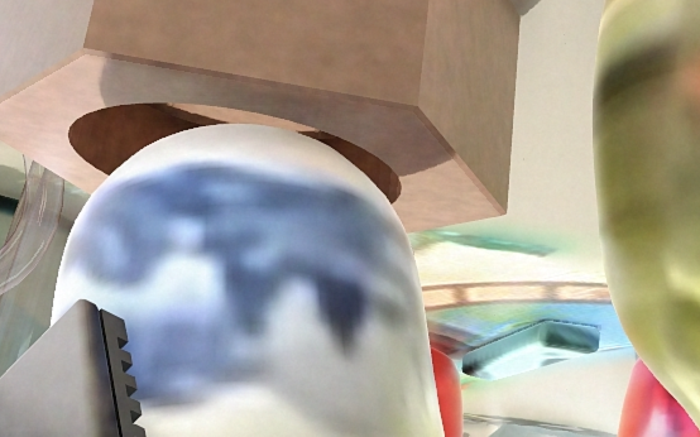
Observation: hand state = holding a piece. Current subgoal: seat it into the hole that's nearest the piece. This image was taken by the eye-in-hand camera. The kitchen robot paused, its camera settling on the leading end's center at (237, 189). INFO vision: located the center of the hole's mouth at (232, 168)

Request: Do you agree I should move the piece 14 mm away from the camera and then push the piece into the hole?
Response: Not yet. Tilt the piece's back end 8.2° left and 16.7° away from the camera, pivoting on its leading end. Then make that move, and guide it straight in.
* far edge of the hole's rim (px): (225, 212)
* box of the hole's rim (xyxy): [67, 102, 401, 220]
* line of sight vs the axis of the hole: 72.5°
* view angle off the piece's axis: 57.2°
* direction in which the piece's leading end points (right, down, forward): [0.02, -0.76, 0.65]
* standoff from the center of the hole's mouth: 8 mm
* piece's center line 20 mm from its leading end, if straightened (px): (218, 305)
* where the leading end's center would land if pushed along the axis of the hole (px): (245, 145)
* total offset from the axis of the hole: 14 mm
